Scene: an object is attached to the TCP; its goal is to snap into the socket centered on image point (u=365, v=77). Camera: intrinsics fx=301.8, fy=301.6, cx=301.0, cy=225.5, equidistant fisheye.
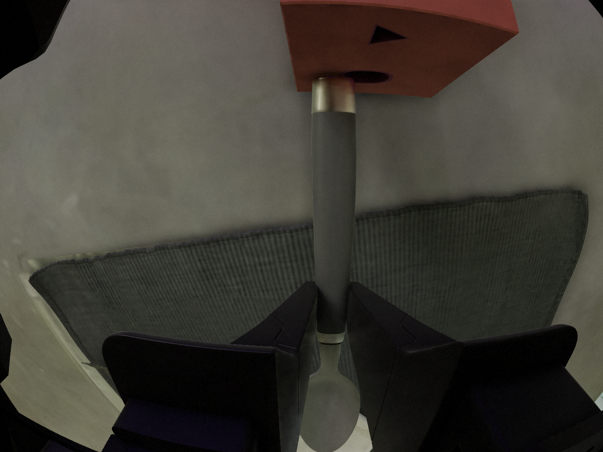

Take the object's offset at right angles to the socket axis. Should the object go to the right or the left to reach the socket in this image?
The right

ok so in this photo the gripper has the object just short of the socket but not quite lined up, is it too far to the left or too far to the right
too far to the left

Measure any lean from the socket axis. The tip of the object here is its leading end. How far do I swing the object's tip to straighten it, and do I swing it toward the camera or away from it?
4°, away from the camera
